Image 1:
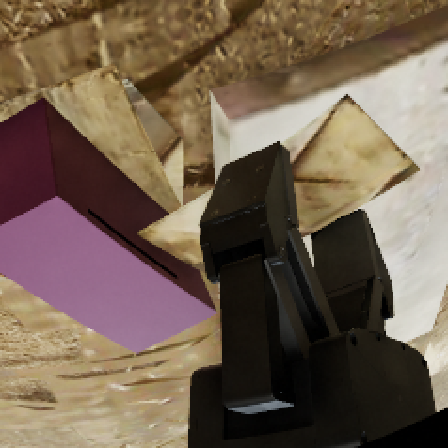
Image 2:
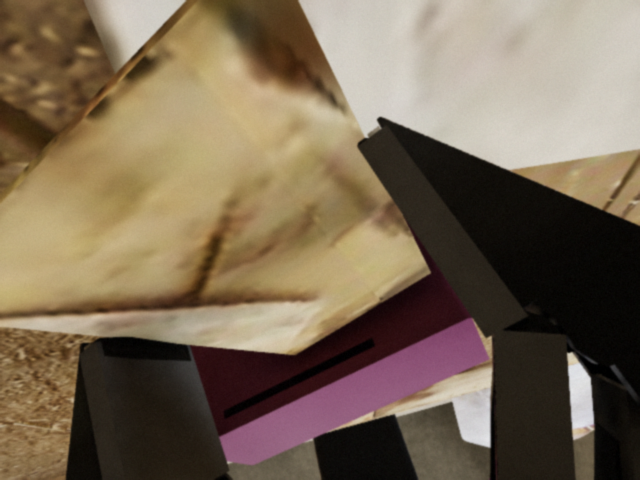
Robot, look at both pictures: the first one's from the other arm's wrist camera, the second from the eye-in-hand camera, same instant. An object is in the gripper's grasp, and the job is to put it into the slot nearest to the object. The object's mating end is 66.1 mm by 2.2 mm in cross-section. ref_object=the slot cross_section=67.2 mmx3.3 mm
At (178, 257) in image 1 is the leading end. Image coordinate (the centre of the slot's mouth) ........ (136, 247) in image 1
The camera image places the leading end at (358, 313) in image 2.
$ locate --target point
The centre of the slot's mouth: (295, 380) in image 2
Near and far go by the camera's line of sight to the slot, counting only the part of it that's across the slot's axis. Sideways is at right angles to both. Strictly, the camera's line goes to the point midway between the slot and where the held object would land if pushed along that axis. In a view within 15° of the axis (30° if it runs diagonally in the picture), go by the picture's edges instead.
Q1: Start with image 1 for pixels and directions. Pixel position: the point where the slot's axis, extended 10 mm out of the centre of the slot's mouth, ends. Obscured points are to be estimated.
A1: (156, 236)
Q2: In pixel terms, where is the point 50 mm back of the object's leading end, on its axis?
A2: (272, 209)
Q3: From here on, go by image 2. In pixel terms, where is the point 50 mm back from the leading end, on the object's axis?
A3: (284, 276)
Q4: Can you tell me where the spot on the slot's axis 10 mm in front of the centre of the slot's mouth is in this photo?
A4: (281, 372)
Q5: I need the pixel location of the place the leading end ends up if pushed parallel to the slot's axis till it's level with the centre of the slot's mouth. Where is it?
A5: (362, 317)
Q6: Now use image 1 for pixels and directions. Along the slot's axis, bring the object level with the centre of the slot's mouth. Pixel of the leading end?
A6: (171, 261)
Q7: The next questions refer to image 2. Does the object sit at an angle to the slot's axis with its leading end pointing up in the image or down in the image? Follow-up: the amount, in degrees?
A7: Up, 10 degrees
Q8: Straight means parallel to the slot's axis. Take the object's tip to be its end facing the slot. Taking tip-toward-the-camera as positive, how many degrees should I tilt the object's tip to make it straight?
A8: 6 degrees
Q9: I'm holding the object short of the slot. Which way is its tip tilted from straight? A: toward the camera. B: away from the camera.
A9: B
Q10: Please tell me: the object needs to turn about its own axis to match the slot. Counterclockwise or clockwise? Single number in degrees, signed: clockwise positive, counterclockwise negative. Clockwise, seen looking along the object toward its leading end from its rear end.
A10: +2
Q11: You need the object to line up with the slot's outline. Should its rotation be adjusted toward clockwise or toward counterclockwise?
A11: It should be adjusted toward clockwise.
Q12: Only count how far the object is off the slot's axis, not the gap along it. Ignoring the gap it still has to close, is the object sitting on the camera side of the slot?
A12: Yes
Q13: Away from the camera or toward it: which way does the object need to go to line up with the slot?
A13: away
